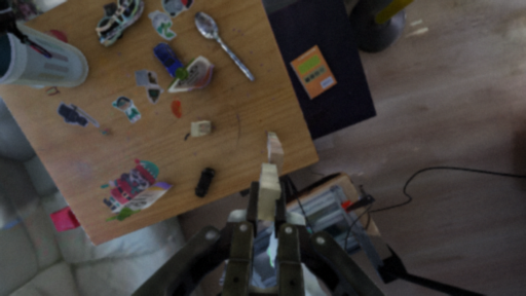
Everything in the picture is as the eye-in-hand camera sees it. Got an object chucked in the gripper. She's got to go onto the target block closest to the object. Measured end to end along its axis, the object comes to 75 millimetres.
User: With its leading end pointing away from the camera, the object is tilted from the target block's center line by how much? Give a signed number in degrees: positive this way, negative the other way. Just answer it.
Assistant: 1
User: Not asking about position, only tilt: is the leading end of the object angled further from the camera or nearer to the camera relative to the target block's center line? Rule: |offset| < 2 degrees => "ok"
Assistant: ok
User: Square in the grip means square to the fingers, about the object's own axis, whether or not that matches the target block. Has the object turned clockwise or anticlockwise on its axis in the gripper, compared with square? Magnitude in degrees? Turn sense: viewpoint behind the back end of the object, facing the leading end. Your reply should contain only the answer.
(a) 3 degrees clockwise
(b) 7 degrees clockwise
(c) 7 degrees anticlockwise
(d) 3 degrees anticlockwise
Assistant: b
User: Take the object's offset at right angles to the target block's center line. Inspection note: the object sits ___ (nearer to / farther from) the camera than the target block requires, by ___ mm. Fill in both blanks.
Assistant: Farther from, 9.8 mm
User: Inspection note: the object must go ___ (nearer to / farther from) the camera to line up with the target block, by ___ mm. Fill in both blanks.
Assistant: Nearer to, 9.8 mm
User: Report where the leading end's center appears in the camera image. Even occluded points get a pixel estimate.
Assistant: (267, 174)
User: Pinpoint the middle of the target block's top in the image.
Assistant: (276, 164)
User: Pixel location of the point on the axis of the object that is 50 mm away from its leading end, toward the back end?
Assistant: (267, 192)
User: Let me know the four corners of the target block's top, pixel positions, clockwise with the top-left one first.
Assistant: (270, 152), (284, 154), (281, 176), (268, 174)
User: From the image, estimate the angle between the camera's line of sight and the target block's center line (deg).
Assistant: 16 degrees
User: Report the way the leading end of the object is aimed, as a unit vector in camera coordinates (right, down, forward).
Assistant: [0.02, -0.17, 0.99]
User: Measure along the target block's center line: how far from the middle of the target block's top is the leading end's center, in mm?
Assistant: Can't tell exactly from this far: probably 0 to 17 mm. A closer look would settle it.
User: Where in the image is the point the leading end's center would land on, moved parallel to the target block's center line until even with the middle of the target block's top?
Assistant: (267, 173)
